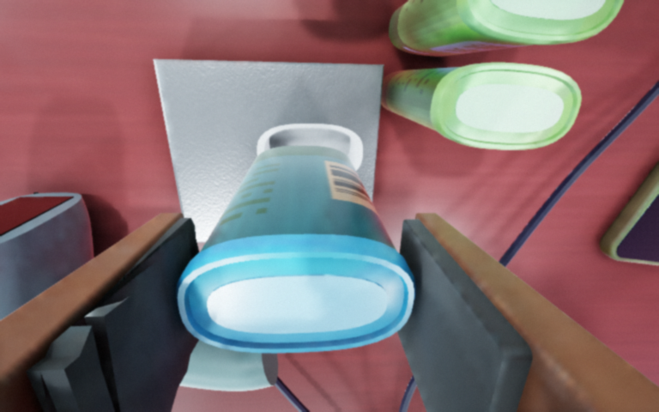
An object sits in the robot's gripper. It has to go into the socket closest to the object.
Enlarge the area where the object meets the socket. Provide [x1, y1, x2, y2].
[160, 80, 430, 350]
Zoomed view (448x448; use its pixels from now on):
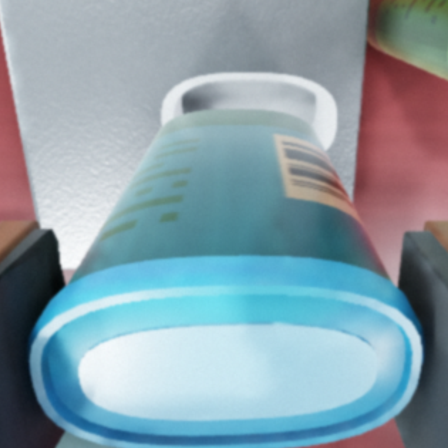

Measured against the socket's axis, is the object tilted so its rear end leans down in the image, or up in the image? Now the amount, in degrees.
0 degrees

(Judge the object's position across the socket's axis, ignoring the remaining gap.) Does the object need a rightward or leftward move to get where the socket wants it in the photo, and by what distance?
Rightward, 3 mm

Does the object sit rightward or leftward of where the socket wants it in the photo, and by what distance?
Leftward, 3 mm

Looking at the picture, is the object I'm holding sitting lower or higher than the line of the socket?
lower

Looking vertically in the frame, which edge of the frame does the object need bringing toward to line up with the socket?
The top edge

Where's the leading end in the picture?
(238, 152)

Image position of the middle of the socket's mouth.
(250, 122)

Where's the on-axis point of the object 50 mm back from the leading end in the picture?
(235, 250)

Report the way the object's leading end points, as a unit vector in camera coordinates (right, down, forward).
[-0.07, -0.39, 0.92]

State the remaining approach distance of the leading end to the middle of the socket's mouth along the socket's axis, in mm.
Hard to tell from nearly end-on: probably 12 to 27 mm. A side view would help.

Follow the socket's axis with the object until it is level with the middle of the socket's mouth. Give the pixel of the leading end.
(239, 134)

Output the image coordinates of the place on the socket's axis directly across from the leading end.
(250, 139)
